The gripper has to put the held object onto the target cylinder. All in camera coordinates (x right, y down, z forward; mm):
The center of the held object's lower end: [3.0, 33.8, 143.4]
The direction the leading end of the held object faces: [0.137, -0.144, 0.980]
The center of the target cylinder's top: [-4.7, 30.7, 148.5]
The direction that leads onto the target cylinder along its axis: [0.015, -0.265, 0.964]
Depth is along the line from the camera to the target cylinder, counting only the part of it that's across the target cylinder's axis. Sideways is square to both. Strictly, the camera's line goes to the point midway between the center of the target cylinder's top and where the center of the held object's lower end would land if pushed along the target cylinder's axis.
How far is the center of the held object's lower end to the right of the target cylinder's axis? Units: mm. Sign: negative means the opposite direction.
8

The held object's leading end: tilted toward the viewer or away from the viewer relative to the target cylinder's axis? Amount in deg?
6.7° away

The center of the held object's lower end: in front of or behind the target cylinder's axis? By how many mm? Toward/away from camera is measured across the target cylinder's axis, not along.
1 mm behind

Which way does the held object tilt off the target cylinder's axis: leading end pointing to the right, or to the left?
Right
